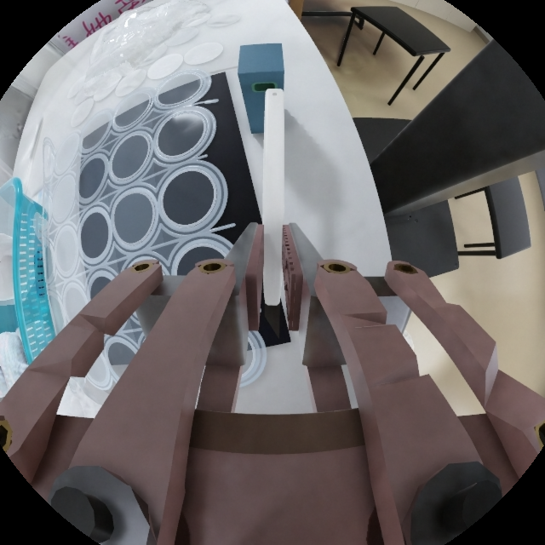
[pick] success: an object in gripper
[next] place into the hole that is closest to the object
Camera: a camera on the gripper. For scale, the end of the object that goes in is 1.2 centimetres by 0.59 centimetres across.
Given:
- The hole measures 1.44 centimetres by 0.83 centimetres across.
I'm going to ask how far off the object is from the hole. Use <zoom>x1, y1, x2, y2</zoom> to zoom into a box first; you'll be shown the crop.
<zoom>220, 50, 320, 150</zoom>
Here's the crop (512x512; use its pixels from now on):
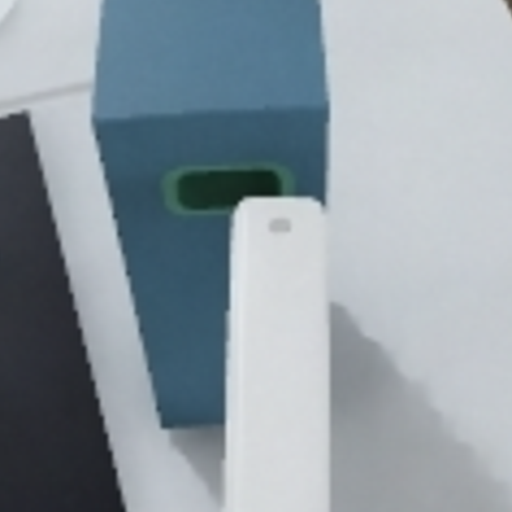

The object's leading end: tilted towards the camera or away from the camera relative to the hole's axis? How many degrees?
1° away

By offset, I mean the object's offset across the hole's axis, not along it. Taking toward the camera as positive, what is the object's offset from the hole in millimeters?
6 mm

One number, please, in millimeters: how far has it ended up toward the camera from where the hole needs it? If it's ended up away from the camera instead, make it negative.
+6 mm

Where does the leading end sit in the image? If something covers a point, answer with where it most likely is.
[280, 204]

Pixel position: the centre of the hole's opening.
[228, 189]

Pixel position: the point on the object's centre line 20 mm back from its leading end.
[279, 311]

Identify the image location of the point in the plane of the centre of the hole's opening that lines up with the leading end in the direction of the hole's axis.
[278, 160]

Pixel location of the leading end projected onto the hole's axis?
[229, 233]

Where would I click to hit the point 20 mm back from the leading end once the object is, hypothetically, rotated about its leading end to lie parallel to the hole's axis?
[285, 314]
